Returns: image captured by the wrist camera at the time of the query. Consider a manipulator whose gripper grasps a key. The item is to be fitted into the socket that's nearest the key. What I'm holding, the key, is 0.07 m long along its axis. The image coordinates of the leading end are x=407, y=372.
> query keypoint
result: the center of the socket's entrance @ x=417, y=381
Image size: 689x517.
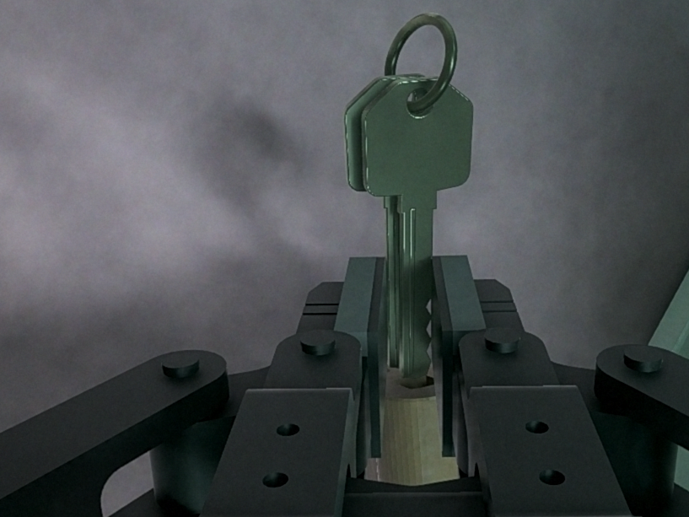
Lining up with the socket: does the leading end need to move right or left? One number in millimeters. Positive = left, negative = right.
-1.8
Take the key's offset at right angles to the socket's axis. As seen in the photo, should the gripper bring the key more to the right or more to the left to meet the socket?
It should bring it more to the right.
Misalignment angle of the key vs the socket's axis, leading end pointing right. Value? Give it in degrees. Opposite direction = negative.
-4
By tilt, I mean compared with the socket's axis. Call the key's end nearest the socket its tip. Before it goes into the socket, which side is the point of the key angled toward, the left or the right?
It's angled toward the left.
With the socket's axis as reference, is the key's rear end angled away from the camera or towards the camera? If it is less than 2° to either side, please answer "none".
towards
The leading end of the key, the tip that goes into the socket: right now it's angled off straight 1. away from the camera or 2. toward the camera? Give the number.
1
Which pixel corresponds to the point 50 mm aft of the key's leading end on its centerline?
x=407, y=133
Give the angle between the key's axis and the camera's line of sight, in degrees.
56°
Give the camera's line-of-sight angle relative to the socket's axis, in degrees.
70°
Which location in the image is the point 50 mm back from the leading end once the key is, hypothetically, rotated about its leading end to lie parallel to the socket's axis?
x=388, y=122
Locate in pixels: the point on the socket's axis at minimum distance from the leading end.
x=416, y=371
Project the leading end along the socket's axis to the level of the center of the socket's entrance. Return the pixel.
x=408, y=382
